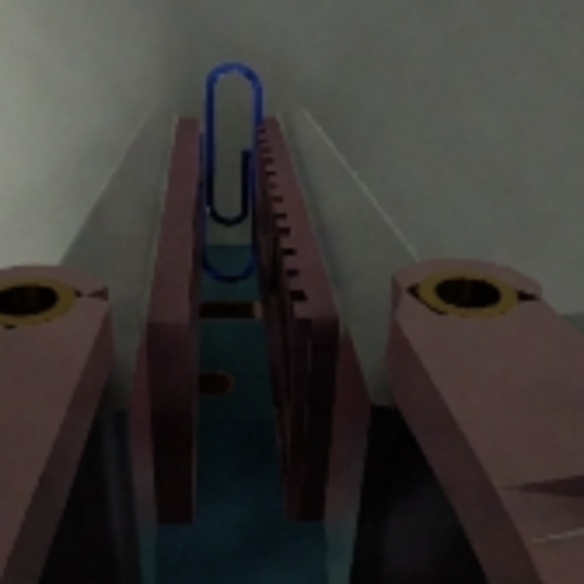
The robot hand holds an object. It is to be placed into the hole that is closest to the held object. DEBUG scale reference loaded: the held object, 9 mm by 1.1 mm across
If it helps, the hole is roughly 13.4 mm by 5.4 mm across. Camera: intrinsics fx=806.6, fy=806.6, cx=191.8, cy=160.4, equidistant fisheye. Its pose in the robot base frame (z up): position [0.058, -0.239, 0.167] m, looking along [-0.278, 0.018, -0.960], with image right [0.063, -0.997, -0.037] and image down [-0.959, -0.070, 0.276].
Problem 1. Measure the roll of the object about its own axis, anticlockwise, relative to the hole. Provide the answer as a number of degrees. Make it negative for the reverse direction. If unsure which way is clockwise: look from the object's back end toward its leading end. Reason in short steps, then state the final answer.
Across its leading end, its midline runs from (206, 280) to (250, 283)
Matched to the hole, that would run from (205, 281) to (250, 281)
So it's rolled about 7° clockwise
Answer: -7
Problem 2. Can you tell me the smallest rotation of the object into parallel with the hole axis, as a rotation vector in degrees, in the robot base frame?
[-1, 10, 0]
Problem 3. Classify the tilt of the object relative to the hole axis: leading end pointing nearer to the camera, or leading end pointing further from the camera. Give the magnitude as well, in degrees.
Further, 10°
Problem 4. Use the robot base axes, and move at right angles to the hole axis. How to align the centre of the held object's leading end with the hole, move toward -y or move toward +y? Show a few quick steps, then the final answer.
Move to the right ≈ -2.3 mm, along [0.07, -1.00, 0.00]
Move further from the camera ≈ 0.0 mm, along [0.00, 0.00, -1.00]
y: -2.3 × -1.0 + 0.0 × 0.0 = 2.3 mm
Answer: +y
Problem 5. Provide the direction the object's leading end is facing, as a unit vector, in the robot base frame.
[-0.98, -0.08, -0.17]
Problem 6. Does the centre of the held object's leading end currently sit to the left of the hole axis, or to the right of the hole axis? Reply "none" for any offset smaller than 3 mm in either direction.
none
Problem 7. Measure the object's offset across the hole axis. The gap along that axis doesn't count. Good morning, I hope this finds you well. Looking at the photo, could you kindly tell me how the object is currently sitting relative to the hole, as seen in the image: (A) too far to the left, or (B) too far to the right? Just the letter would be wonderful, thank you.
B
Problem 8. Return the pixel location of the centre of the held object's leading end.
(228, 281)
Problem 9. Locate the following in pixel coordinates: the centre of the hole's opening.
(212, 309)
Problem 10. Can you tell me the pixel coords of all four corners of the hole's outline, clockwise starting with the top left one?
(168, 301), (256, 301), (258, 317), (166, 317)
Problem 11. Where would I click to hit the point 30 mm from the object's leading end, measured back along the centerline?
(227, 88)
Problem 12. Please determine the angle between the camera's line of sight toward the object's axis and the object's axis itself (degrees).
56°
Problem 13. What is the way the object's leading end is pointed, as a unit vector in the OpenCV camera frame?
[0.02, 0.90, 0.44]
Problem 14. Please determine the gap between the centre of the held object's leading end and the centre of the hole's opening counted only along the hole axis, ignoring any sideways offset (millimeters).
4.6 mm
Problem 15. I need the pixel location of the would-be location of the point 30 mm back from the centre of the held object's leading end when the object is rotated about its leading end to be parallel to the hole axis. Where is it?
(228, 78)
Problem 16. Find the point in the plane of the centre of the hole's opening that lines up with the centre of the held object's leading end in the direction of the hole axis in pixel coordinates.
(228, 309)
